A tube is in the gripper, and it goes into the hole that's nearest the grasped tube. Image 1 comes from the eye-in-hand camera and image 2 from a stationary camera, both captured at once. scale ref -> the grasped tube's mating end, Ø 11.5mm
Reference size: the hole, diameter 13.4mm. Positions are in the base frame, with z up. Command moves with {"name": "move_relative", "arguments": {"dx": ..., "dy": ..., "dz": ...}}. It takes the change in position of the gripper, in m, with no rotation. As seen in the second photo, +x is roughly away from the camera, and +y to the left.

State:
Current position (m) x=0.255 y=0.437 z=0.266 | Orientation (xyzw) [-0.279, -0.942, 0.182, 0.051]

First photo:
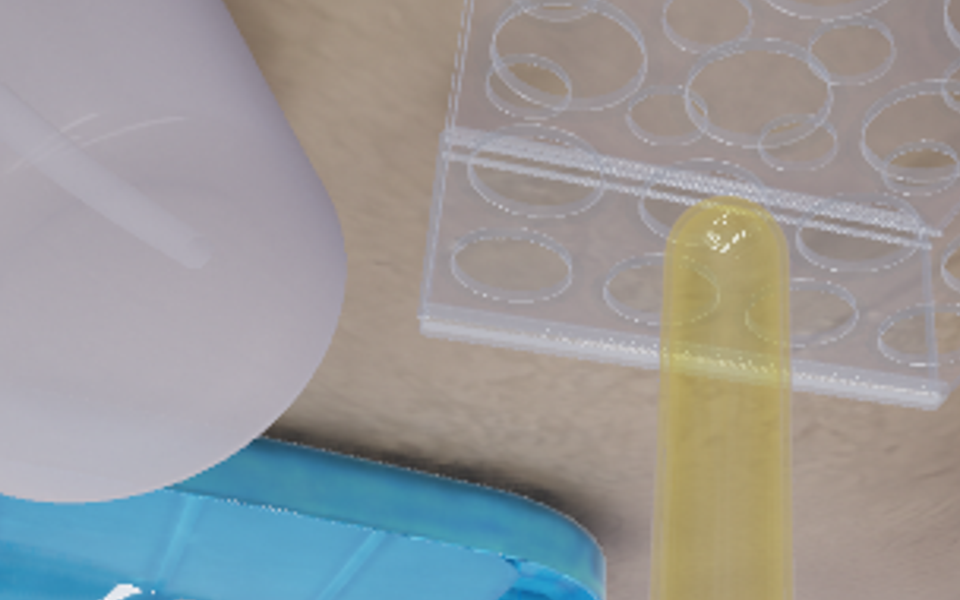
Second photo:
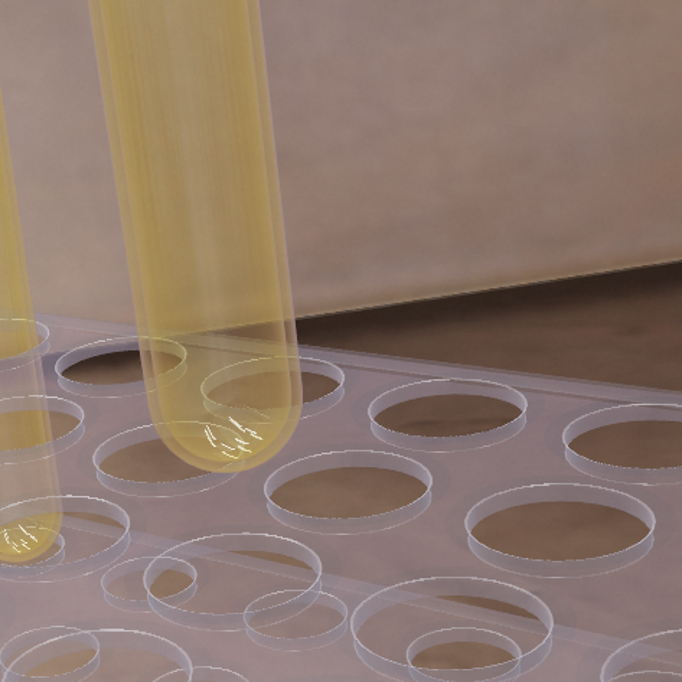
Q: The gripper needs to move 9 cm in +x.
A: {"name": "move_relative", "arguments": {"dx": 0.090, "dy": 0.000, "dz": 0.000}}
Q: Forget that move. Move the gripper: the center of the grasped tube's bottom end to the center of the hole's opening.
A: {"name": "move_relative", "arguments": {"dx": 0.003, "dy": 0.001, "dz": -0.011}}
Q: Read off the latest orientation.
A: [-0.279, -0.942, 0.182, 0.051]
